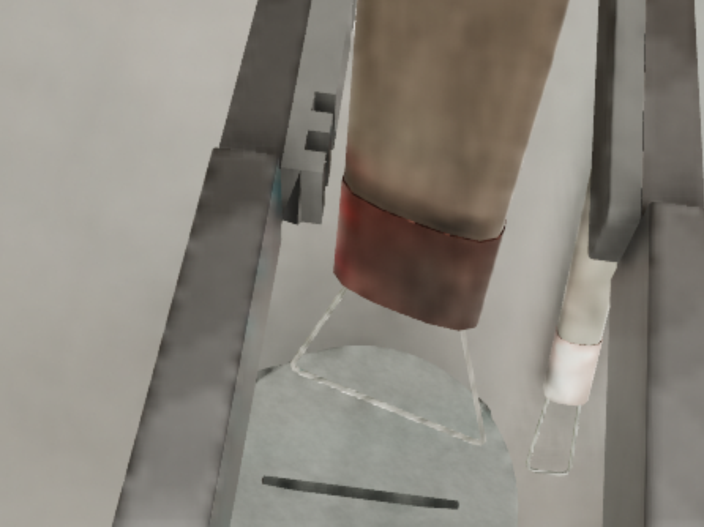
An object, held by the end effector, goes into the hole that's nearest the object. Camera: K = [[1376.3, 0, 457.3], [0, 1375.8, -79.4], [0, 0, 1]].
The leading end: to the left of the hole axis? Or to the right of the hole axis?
right
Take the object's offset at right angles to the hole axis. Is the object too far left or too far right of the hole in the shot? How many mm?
Right, 1.9 mm
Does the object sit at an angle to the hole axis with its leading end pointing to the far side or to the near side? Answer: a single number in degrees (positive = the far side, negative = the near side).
1
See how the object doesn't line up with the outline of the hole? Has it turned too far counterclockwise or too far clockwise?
clockwise
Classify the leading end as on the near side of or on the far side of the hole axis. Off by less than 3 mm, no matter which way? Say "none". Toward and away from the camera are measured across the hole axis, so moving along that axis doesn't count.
far side
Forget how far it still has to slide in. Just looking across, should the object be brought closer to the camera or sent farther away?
closer
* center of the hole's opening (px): [360, 493]
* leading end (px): [386, 407]
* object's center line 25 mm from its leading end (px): [396, 350]
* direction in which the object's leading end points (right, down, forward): [-0.12, 0.68, 0.72]
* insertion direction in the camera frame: [-0.12, 0.69, 0.72]
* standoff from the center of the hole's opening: 34.0 mm
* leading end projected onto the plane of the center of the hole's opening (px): [373, 475]
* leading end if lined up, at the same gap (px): [372, 426]
